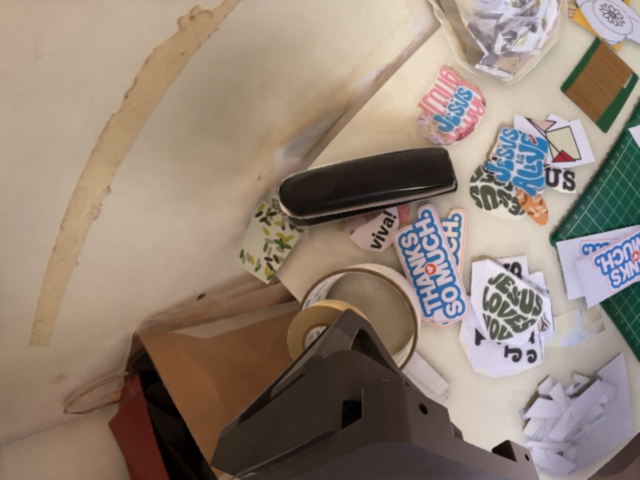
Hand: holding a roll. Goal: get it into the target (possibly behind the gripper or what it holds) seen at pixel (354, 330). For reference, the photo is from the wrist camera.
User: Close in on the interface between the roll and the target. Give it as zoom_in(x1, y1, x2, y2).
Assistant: zoom_in(180, 200, 420, 440)
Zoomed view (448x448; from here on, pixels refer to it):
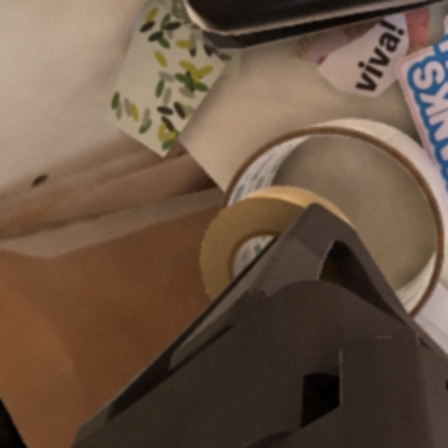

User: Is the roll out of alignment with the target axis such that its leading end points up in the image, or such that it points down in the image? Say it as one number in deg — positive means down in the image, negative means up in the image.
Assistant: -6

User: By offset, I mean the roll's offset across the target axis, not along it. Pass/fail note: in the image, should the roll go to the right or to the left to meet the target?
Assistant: To the right

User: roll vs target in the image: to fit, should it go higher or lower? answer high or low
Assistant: low

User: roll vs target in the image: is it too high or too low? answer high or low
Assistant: high

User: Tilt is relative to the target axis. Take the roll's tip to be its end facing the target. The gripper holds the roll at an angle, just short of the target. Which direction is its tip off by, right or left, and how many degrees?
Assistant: Right, 6 degrees

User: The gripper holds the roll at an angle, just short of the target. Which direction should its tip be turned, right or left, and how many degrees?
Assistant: Left, 6 degrees

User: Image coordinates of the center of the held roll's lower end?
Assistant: (290, 262)

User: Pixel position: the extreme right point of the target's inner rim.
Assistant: (436, 250)

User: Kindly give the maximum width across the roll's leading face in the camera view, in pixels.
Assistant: 158 px

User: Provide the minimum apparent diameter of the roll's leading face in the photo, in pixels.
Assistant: 134 px

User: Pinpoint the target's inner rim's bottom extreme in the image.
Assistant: (323, 343)

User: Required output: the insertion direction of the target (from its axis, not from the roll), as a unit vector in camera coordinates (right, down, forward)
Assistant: [0.34, 0.02, 0.94]

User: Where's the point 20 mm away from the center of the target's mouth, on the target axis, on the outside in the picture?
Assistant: (310, 260)

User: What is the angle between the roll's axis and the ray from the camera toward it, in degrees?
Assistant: 32 degrees

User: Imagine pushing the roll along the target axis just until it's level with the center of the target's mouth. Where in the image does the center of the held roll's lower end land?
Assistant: (316, 237)
